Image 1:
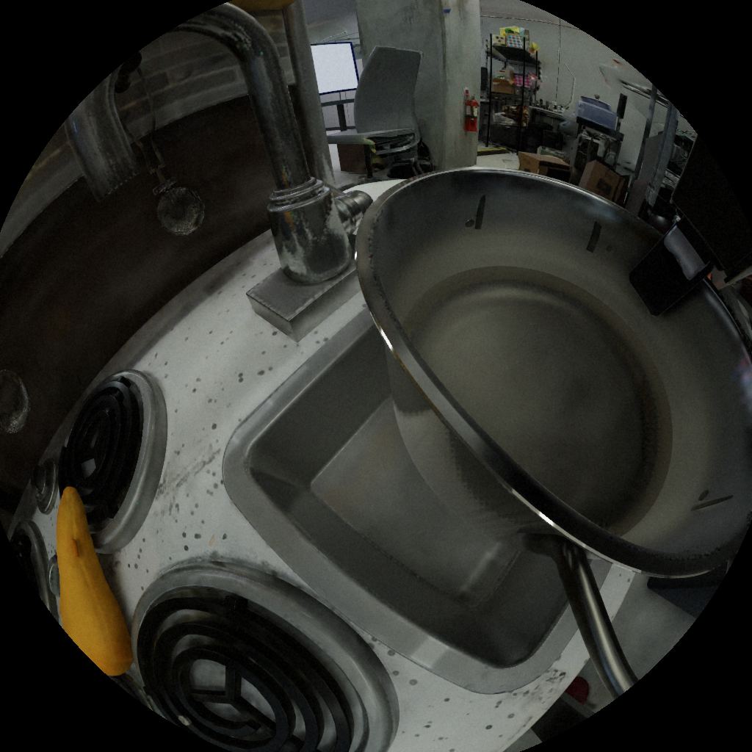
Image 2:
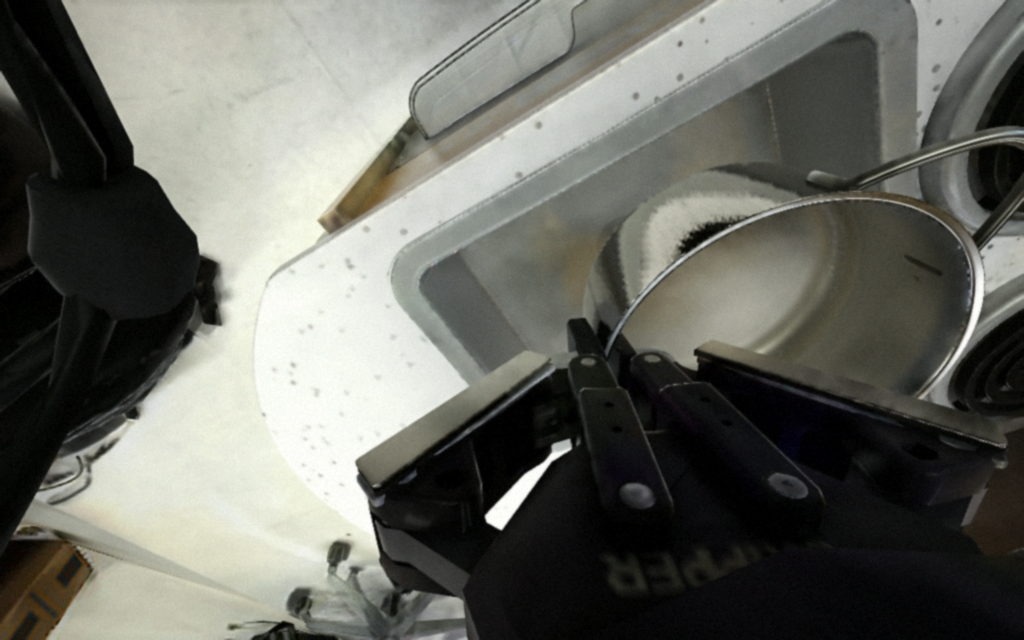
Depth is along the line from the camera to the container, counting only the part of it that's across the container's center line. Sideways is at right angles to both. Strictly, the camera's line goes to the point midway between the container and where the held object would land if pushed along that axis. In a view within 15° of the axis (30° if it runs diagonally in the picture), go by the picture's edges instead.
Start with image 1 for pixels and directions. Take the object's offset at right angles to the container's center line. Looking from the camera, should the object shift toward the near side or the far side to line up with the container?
Far side
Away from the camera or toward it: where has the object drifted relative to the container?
Toward it
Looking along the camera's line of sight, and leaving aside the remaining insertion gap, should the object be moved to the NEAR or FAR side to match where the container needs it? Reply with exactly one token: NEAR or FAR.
FAR
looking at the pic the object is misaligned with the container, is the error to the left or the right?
to the right
